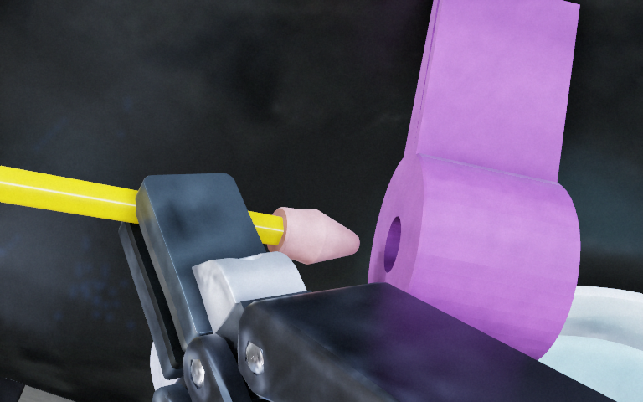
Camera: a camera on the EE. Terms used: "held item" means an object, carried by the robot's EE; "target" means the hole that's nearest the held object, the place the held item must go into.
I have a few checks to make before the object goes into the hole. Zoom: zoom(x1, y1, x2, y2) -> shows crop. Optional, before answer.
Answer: zoom(240, 182, 460, 402)
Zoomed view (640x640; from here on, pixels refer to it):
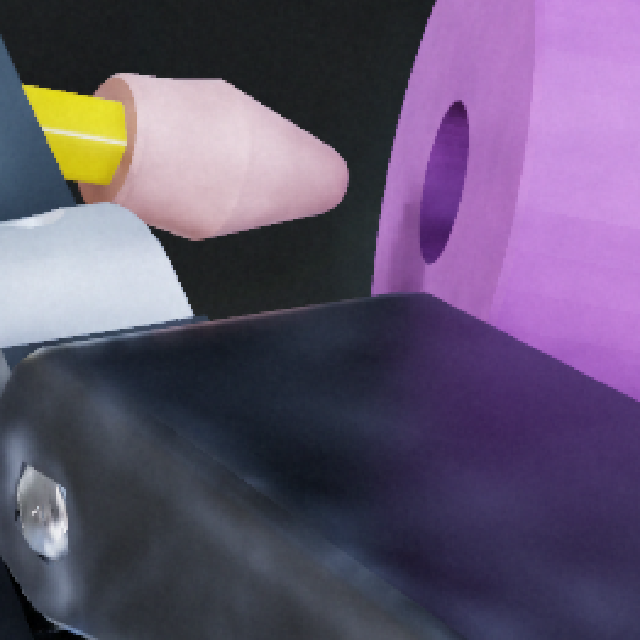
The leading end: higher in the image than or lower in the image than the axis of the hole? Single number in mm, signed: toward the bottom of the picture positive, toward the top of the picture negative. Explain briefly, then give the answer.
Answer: Leading end at [332, 181], hole at [443, 182]
Gap along the axis ≈ 9.9 mm
Pushed straight in, it lands at [441, 201]
Its miss has a component of 19.8 px toward the bottom of the picture
Scale that way ≈ 11.3 px/mm
Offset = 19.8 / 11.3 = 1.8 mm
Final answer: +1.8
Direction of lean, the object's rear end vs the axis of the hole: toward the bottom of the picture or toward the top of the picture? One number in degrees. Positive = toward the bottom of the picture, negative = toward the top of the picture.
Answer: +1
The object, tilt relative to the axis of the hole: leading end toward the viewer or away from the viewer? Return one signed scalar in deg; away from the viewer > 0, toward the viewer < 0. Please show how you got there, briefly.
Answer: If it were straight, the object would be seen about 80° from end-on
It's seen about 58° from end-on
Its rear end leans 80 - 58 = 22° toward the viewer, so its leading end points away from the viewer
Final answer: +22
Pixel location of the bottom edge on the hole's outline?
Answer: [427, 264]
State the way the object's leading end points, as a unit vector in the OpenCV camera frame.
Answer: [0.86, 0.17, 0.48]
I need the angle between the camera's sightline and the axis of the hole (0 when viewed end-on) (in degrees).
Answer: 76
